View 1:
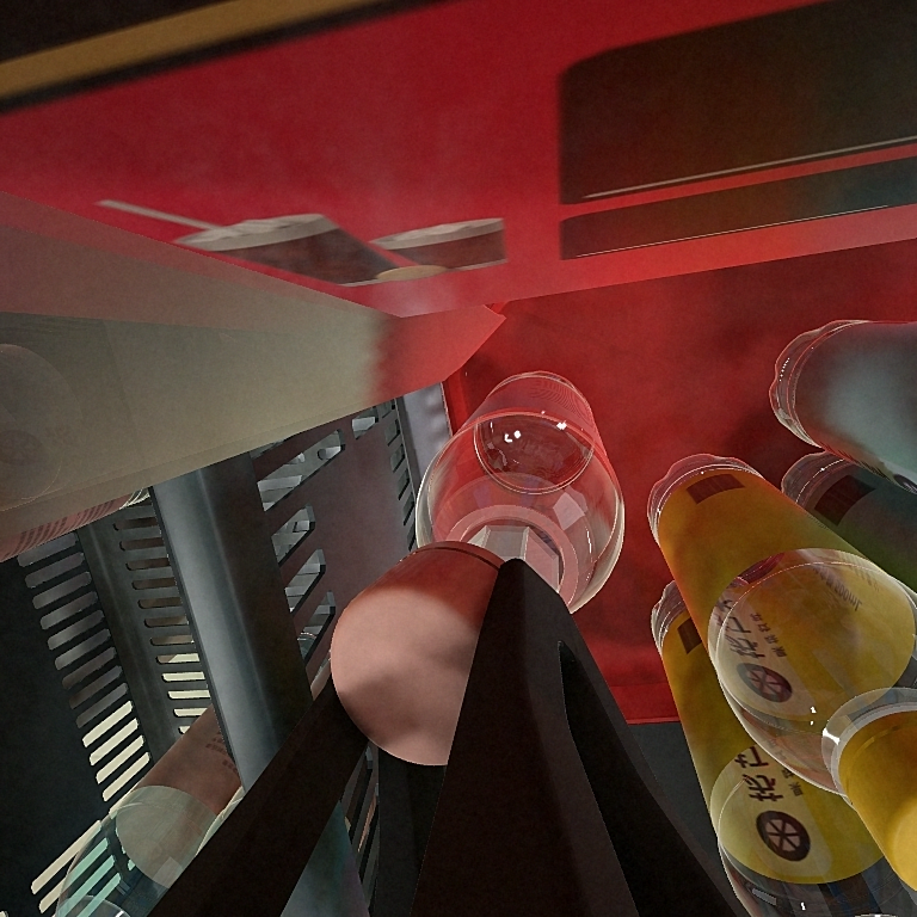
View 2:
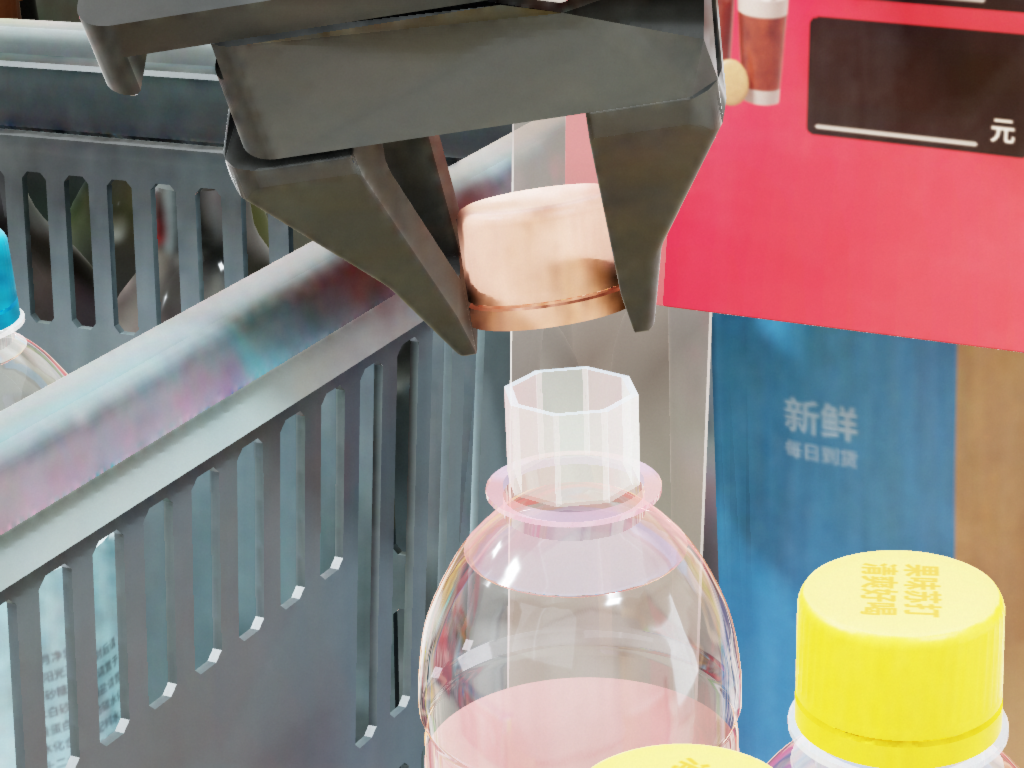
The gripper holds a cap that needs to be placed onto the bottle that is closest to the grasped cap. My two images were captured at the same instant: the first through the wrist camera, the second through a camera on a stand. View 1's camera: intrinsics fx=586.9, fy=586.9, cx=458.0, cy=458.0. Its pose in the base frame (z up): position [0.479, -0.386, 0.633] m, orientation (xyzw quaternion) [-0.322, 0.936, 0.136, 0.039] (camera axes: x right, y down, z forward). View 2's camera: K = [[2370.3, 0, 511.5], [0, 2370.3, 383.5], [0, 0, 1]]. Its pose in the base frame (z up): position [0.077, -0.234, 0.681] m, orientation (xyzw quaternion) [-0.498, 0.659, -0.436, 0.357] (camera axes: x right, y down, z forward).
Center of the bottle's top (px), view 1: [500, 609]
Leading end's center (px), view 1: [458, 621]
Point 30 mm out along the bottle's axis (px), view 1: [481, 704]
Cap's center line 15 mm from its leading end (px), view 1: [425, 662]
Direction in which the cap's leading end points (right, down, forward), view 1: [0.34, -0.17, 0.92]
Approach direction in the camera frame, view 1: [0.16, -0.23, 0.96]
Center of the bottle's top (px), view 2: [570, 390]
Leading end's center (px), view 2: [553, 311]
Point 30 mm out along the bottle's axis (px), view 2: [565, 228]
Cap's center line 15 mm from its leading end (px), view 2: [540, 228]
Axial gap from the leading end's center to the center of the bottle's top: 12.5 mm
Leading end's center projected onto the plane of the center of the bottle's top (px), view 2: [555, 377]
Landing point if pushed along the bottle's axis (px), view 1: [468, 589]

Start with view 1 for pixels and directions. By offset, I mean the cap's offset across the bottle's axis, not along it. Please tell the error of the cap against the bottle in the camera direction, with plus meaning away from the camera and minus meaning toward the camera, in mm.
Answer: -2.2 mm

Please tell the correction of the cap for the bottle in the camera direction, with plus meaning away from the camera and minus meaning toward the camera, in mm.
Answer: +2.2 mm

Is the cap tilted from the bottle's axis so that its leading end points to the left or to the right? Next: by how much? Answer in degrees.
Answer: Right, 11°

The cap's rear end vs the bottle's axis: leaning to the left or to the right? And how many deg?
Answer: Left, 11°
